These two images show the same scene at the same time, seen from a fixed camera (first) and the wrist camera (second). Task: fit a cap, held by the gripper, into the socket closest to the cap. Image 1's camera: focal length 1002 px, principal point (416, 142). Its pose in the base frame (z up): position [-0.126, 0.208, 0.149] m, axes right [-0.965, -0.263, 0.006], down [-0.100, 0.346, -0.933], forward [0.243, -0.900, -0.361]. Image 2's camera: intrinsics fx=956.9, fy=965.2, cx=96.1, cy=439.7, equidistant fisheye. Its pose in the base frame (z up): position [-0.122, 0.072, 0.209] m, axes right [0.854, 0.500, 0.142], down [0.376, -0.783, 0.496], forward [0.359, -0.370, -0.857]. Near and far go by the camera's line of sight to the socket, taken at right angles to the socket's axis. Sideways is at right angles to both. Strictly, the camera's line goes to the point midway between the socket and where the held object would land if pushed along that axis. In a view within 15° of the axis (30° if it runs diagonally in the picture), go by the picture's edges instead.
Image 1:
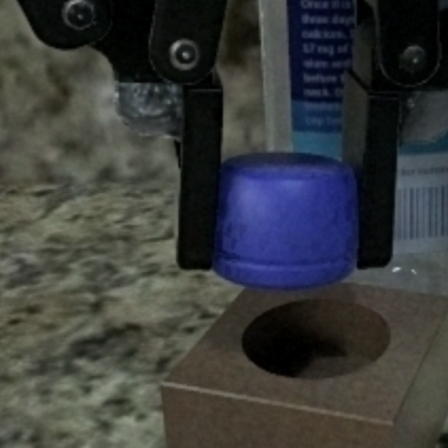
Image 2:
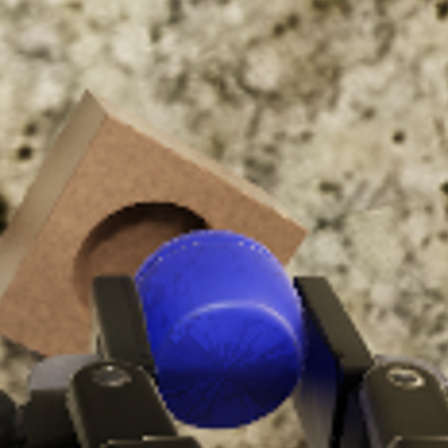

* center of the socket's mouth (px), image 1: (316, 336)
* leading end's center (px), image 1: (282, 270)
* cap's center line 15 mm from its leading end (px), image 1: (286, 199)
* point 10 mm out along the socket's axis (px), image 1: (315, 295)
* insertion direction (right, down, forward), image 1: [-0.01, 0.93, 0.36]
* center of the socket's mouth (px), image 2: (150, 278)
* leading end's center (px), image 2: (207, 298)
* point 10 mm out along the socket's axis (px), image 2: (161, 296)
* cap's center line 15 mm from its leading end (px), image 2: (218, 343)
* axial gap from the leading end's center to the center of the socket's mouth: 18.4 mm
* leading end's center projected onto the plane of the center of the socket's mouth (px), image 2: (185, 265)
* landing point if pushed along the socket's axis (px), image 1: (286, 346)

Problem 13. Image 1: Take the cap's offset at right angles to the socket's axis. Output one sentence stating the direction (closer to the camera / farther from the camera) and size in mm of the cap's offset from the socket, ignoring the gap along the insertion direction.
The cap is 3.4 mm closer to the camera.

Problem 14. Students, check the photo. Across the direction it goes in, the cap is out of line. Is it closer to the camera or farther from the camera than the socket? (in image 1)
Closer

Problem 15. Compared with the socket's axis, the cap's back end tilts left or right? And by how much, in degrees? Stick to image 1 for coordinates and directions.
5 degrees right

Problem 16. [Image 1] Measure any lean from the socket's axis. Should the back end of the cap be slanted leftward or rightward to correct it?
It should be slanted leftward.

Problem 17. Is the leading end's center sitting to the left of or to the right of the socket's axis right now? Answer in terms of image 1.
left

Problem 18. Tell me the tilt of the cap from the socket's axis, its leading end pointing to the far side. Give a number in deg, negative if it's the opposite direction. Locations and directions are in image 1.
-10

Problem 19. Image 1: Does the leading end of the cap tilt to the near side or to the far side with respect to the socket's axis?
near side

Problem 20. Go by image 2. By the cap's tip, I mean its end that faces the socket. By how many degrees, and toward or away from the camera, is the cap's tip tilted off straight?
5 degrees, toward the camera.

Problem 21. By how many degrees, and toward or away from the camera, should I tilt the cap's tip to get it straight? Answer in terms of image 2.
5 degrees, away from the camera.
